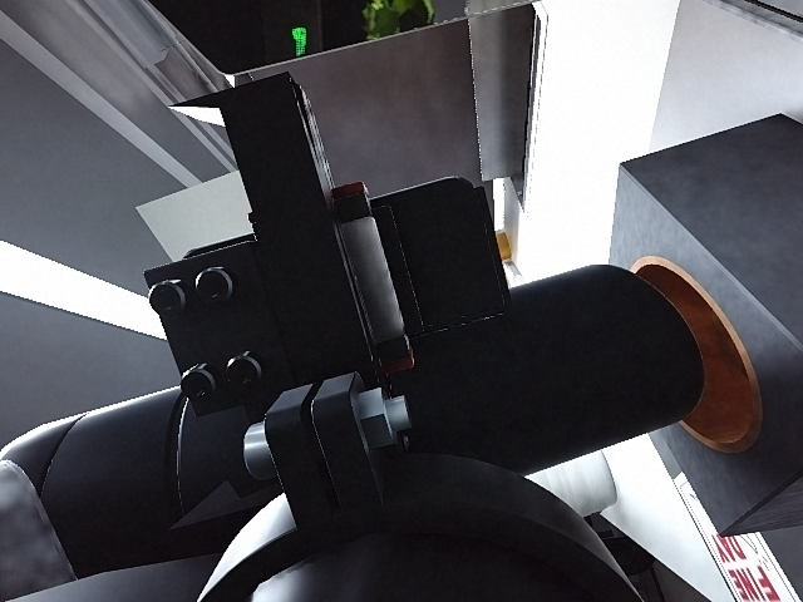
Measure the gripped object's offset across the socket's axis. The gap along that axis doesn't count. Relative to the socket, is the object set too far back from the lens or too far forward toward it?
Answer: Too far back from the lens, 5.8 mm.
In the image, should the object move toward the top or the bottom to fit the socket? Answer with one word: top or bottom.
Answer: bottom
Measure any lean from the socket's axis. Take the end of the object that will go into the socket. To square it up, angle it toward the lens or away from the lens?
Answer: Toward the lens
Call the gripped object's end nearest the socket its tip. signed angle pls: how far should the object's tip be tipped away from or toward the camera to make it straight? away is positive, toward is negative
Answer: -15°
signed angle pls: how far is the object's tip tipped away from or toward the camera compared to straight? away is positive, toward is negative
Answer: +15°
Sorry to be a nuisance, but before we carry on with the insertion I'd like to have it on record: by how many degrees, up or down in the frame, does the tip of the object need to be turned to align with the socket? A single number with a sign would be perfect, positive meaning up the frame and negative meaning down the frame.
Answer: -5°
